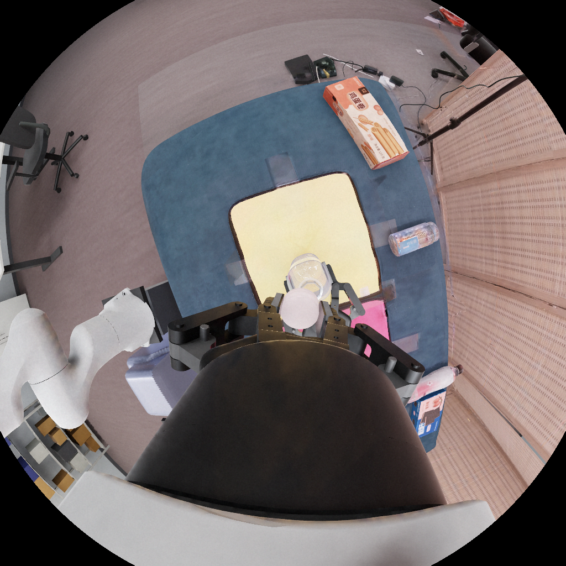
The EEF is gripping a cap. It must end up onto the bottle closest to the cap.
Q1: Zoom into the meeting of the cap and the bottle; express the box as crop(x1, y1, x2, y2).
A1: crop(250, 240, 350, 340)
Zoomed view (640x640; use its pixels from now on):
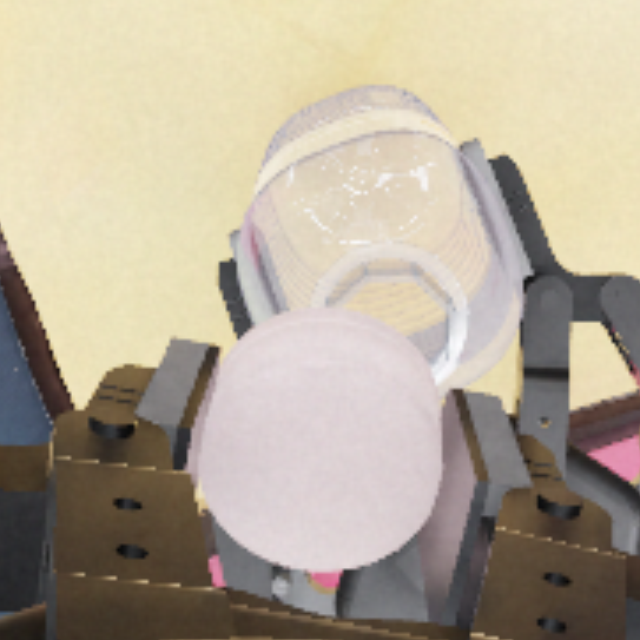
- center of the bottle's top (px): [391, 340]
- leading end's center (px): [325, 411]
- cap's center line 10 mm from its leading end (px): [321, 447]
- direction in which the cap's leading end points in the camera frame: [0.12, -0.38, 0.92]
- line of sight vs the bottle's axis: 15°
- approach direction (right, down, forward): [0.08, -0.21, 0.97]
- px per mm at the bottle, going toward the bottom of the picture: 5.2
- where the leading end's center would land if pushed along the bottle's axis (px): [324, 297]
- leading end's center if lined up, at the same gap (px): [414, 468]
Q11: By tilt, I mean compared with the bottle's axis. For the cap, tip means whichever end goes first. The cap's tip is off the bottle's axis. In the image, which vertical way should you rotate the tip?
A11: Down
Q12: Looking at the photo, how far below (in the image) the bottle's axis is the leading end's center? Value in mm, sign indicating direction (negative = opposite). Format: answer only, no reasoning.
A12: -8.1
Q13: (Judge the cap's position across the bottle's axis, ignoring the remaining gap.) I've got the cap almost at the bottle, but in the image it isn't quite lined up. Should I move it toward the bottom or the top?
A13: bottom
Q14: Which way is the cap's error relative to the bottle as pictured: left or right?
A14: Left
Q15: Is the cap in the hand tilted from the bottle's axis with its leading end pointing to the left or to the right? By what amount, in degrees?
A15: 2° right
